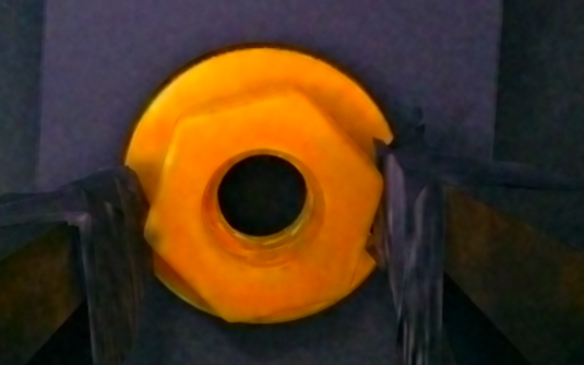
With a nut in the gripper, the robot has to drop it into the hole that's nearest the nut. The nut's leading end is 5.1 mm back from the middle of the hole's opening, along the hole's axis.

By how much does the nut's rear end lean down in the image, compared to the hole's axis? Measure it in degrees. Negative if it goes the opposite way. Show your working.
Leading end at (261, 187)
10 mm back along its center line: (263, 205)
If it were straight, that would be at (263, 194)
The difference has a component of 10.7 px down in the image
At about 8.86 px/mm, that's 10.7 / 8.86 = 1.2 mm
Its rear end leans asin(1.2 / 10) = 7° that way, so its leading end points up in the image
Answer: 7
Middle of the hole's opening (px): (260, 182)
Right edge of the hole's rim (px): (399, 182)
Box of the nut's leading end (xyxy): [123, 47, 400, 320]
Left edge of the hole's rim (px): (121, 182)
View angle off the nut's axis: 12°
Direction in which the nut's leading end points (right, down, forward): [0.01, -0.15, 0.99]
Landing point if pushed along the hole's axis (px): (261, 183)
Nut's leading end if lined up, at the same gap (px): (261, 185)
